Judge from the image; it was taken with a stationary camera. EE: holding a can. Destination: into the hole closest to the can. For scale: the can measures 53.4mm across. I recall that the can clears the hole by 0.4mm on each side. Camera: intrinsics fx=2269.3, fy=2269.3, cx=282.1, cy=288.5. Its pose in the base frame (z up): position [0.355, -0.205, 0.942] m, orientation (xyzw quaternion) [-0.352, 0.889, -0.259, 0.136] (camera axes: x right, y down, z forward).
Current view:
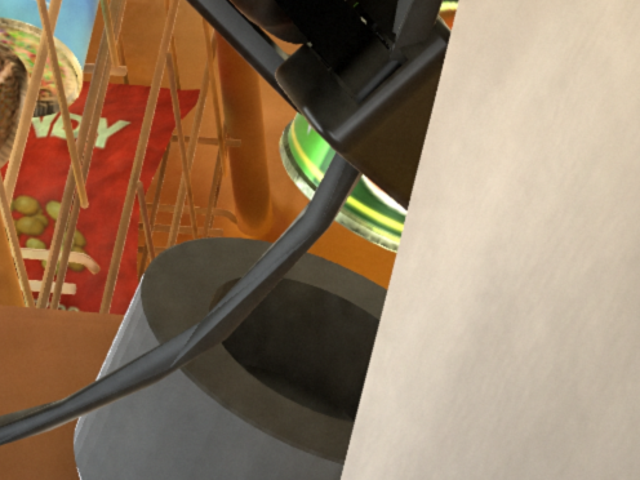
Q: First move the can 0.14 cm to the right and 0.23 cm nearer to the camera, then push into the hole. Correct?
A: No. That move goes the wrong way. Move the can 0.14 cm to the right and 0.23 cm further from the camera. Then guide it straight in.
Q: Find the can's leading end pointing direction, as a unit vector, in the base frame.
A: [0.05, 0.58, -0.81]
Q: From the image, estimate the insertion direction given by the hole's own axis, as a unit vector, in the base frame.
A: [0.03, 0.59, -0.81]
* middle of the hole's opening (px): (319, 347)
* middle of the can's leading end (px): (391, 191)
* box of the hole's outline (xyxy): [209, 276, 428, 424]
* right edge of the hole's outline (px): (427, 401)
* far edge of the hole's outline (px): (344, 298)
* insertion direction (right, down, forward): [-0.39, 0.80, 0.47]
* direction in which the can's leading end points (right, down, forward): [-0.39, 0.78, 0.48]
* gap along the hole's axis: 4.37 cm
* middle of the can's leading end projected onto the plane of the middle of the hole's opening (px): (312, 349)
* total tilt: 1°
